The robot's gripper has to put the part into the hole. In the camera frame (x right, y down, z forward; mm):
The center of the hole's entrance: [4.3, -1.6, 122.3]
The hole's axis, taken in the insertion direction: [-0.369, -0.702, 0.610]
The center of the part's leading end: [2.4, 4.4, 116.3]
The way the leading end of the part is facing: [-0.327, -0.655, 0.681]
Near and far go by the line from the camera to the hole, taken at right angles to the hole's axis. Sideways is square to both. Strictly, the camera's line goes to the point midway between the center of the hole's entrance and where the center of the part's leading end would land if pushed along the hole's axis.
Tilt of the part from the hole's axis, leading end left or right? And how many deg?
1 degree right
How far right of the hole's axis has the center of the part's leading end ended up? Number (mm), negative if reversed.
-4.4
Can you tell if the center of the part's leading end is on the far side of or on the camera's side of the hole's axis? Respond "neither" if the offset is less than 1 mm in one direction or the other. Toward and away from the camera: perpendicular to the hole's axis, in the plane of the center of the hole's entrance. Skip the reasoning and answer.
camera's side
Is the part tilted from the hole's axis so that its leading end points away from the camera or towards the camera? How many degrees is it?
5 degrees away
